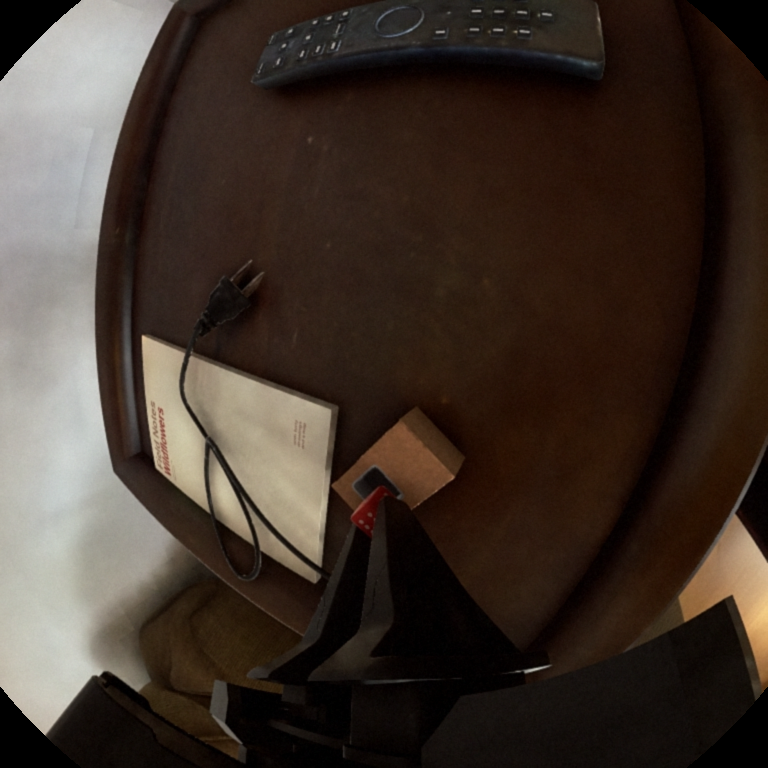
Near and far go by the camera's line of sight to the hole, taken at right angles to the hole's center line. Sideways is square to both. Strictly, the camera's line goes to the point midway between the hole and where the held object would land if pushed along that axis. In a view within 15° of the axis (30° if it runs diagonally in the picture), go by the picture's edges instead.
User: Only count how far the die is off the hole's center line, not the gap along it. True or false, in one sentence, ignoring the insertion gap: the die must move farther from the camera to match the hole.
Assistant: False, it must not move farther from the camera.

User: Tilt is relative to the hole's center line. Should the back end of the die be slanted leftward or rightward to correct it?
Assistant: It should be slanted leftward.

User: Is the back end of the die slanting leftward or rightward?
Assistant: It slants rightward.

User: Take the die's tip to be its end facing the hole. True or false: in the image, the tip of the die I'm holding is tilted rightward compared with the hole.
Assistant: False

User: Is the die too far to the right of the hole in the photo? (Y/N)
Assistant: Y

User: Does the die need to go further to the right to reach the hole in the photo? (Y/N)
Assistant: N

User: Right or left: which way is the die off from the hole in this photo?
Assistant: It's off to the right.
